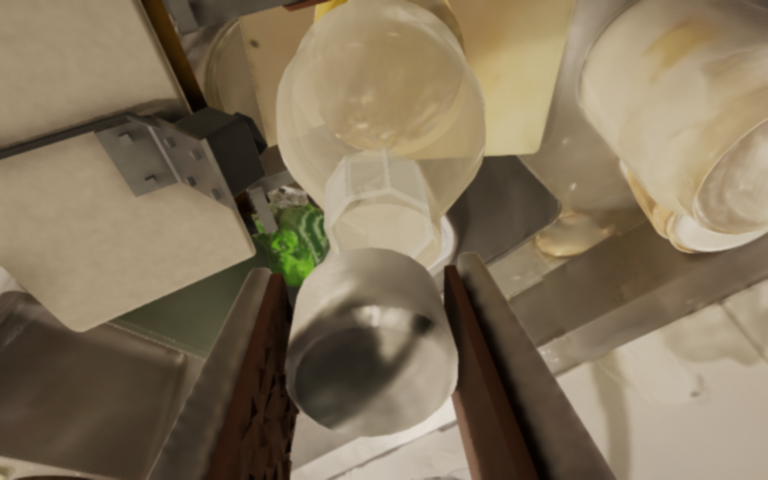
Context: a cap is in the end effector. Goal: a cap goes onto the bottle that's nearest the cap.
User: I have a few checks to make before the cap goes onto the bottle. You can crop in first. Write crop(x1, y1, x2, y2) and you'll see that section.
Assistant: crop(170, 70, 580, 480)
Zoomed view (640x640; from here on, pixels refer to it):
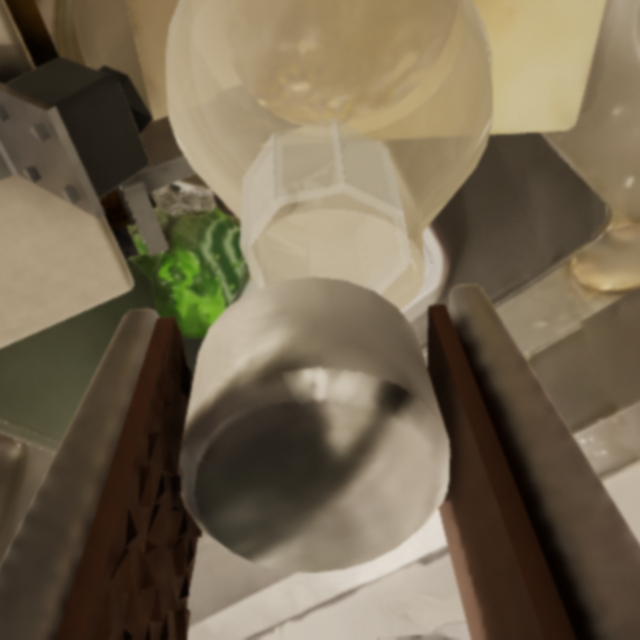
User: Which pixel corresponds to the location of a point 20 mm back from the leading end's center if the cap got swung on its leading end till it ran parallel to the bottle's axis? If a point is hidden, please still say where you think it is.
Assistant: (318,519)
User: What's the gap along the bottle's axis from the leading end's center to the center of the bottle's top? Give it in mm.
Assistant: 15.2 mm
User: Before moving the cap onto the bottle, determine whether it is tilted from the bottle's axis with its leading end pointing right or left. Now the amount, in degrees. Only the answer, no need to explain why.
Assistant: left, 1°
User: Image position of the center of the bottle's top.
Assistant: (327,254)
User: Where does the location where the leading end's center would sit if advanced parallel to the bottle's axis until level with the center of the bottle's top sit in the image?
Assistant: (306,293)
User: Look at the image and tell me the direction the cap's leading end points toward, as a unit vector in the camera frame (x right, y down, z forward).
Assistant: [-0.07, -0.48, 0.87]
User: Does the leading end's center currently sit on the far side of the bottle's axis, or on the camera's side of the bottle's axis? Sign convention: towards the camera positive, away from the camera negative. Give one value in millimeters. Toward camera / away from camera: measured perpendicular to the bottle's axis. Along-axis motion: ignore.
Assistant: -7.5
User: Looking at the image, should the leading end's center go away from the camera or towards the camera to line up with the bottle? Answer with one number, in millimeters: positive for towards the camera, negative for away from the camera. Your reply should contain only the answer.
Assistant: 7.5
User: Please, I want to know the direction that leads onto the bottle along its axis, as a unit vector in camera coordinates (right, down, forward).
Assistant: [-0.07, -0.68, 0.73]
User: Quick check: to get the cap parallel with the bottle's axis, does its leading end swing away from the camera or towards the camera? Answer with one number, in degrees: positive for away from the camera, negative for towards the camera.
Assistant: -14
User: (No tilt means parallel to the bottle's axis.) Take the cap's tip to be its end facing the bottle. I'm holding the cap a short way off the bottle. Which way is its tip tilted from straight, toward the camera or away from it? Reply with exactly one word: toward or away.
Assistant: away
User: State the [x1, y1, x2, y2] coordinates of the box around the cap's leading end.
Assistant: [196, 276, 422, 458]
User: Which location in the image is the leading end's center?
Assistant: (311,375)
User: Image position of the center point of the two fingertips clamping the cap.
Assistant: (312,388)
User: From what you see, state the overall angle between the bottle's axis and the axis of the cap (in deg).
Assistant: 14°
